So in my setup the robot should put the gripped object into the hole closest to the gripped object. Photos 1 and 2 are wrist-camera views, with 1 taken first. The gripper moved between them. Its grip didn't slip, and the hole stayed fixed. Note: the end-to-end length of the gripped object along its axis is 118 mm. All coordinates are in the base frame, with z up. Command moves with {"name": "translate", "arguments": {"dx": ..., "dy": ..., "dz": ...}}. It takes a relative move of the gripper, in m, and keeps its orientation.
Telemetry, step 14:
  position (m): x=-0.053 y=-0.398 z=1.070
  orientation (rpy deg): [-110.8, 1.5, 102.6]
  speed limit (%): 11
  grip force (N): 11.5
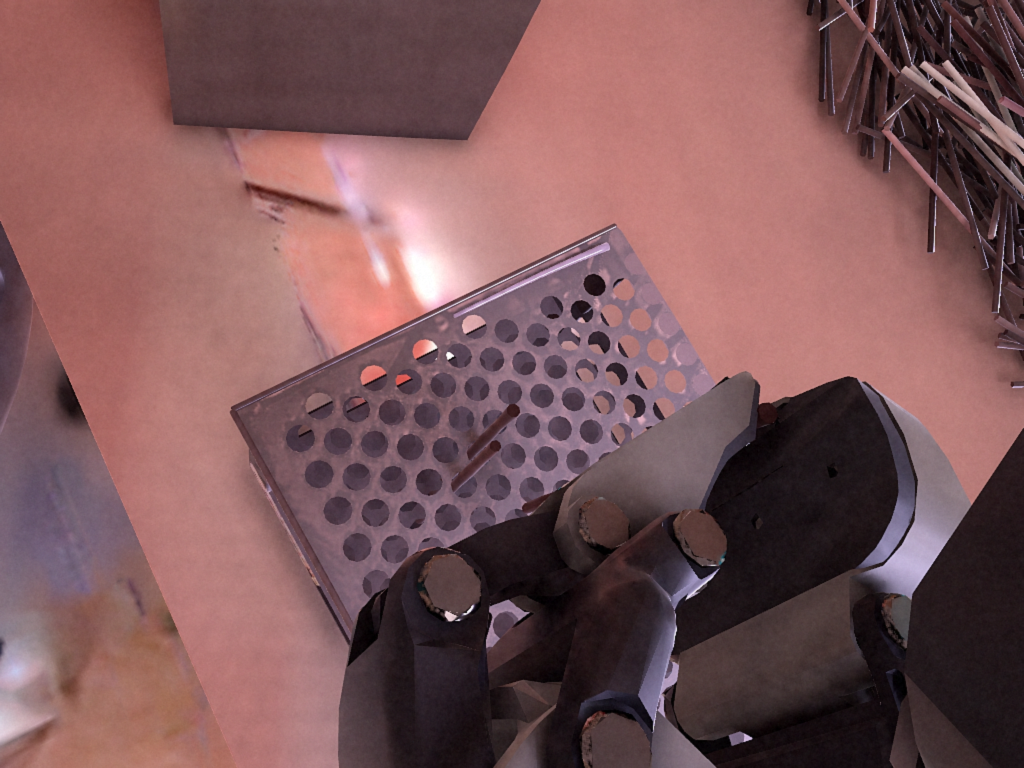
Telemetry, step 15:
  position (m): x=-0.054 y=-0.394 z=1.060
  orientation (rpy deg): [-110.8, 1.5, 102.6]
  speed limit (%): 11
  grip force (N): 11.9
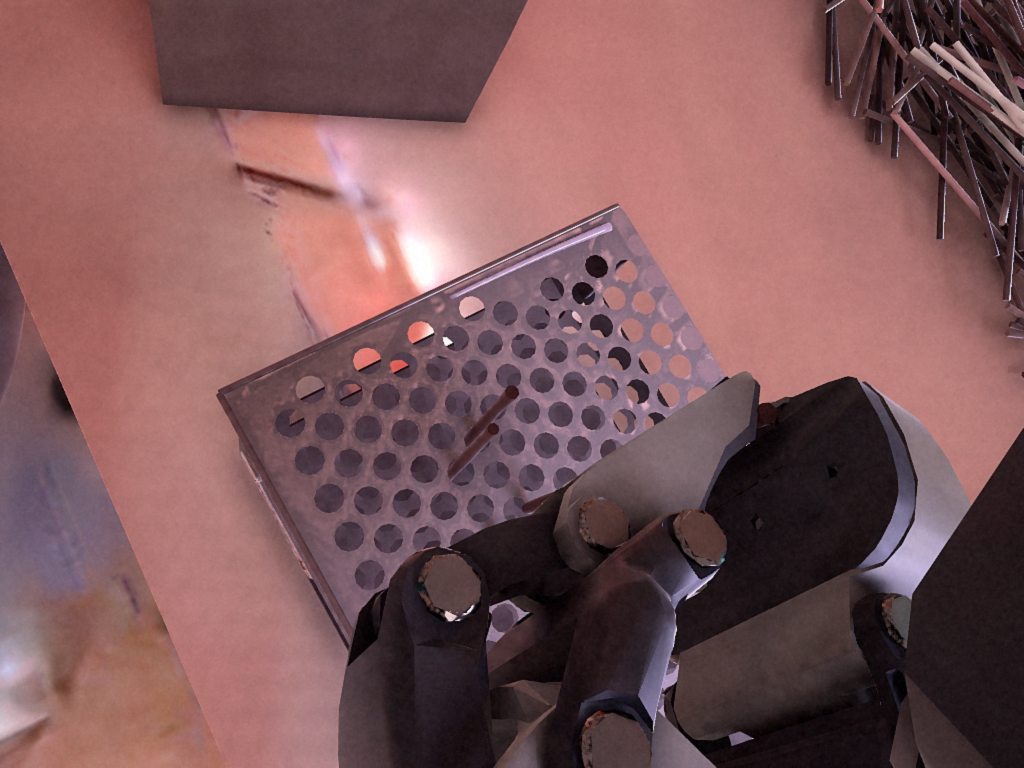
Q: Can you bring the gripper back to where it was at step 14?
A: {"name": "translate", "arguments": {"dx": 0.001, "dy": -0.004, "dz": 0.010}}

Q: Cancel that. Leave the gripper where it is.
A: {"name": "translate", "arguments": {"dx": 0.000, "dy": 0.000, "dz": 0.000}}
